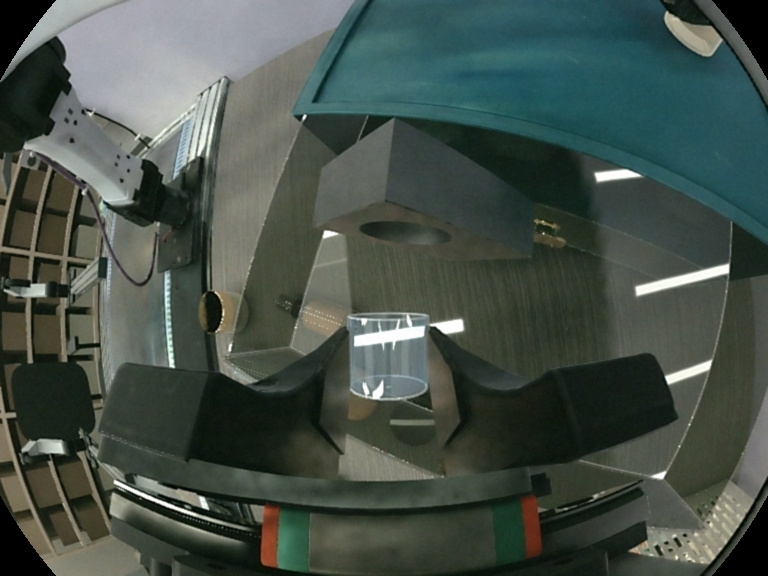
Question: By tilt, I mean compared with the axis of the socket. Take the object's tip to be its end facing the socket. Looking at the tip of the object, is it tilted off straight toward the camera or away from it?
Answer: Toward
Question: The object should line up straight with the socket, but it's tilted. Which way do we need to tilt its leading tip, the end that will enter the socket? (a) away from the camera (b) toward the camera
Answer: a
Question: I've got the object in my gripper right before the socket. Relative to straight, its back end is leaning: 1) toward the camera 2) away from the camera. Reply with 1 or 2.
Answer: 2
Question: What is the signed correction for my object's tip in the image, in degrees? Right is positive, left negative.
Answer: 7°
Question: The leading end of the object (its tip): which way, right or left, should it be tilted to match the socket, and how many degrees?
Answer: Right, 7°
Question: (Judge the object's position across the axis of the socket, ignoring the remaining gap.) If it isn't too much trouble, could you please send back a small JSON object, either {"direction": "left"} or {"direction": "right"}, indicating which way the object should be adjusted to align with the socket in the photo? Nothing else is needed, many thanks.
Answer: {"direction": "right"}
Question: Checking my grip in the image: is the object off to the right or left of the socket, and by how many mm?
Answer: Left, 3.8 mm
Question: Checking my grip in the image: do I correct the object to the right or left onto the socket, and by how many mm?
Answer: Right, 3.8 mm
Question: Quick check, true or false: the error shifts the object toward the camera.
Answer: False
